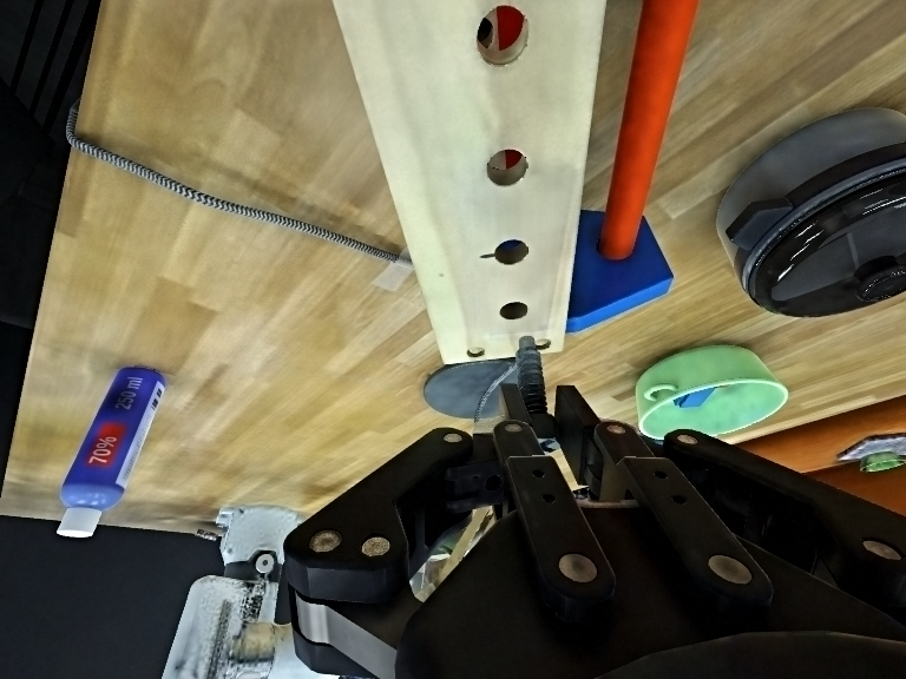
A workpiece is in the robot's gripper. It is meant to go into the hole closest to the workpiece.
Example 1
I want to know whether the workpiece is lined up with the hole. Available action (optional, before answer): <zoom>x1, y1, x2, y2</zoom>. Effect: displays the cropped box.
<zoom>450, 250, 620, 420</zoom>
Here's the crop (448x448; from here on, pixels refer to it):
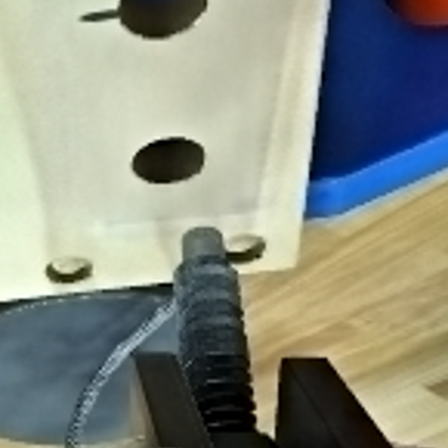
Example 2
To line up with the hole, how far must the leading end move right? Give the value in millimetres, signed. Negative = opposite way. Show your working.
Leading end at (201, 237), hole at (168, 162)
Gap along the axis ≈ 22.2 mm
Pushed straight in, it lands at (184, 139)
Its miss has a component of 19.2 px right
Scale that way ≈ 5.34 px/mm
Offset = 19.2 / 5.34 = 3.6 mm
Answer: -3.6
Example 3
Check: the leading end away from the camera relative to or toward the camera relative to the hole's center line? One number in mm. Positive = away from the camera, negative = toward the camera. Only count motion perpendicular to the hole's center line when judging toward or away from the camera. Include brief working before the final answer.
Leading end at (201, 237), hole at (168, 162)
Gap along the axis ≈ 22.2 mm
Pushed straight in, it lands at (184, 139)
Its miss has a component of 19.6 px toward the camera
Scale that way ≈ 3.32 px/mm
Offset = 19.6 / 3.32 = 5.9 mm
Answer: -5.9
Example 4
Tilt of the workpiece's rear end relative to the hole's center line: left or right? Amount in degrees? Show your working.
Leading end at (201, 237)
30 mm back along its center line: (218, 390)
If it were straight, that would be at (228, 391)
The difference has a component of 9.9 px left
At about 6.34 px/mm, that's 9.9 / 6.34 = 1.6 mm
Its rear end leans asin(1.6 / 30) = 3° that way, so its leading end points right
Answer: left, 3°
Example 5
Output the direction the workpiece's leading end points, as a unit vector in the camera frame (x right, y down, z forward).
[0.01, -0.81, 0.58]
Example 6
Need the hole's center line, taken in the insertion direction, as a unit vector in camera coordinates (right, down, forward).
[-0.04, -0.81, 0.58]
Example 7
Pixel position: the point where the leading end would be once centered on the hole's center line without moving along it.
(184, 258)
